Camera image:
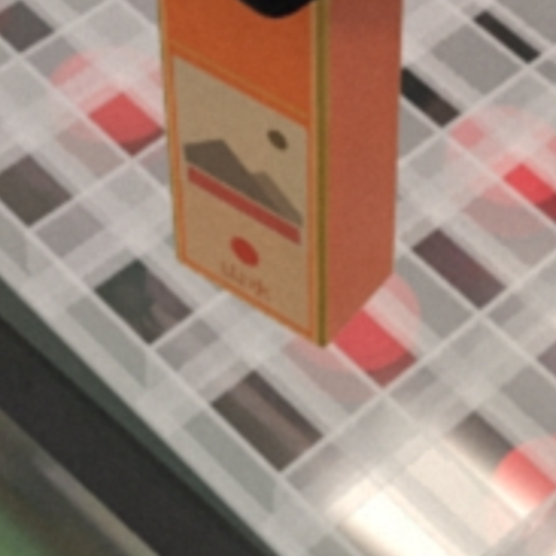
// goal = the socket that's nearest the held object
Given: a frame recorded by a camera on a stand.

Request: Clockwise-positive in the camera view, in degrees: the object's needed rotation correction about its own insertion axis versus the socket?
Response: 9°
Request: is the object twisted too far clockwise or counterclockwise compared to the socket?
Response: counterclockwise
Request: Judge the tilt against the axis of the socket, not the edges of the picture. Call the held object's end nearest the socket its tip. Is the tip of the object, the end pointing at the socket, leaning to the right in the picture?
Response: Yes
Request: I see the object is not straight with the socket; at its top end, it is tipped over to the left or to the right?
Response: It is tipped to the left.
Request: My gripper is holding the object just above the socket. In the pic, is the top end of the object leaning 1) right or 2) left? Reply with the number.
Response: 2
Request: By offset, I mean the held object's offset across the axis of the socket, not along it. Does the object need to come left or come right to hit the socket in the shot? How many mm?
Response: Left, 1.4 mm
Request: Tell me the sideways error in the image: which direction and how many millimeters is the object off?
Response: Right, 1.4 mm
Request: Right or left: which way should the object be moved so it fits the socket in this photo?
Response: left
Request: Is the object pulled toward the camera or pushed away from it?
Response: pulled
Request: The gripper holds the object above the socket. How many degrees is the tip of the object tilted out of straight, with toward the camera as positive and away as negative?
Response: +3°
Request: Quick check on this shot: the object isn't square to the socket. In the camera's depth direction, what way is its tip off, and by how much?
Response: Toward the camera, 3°
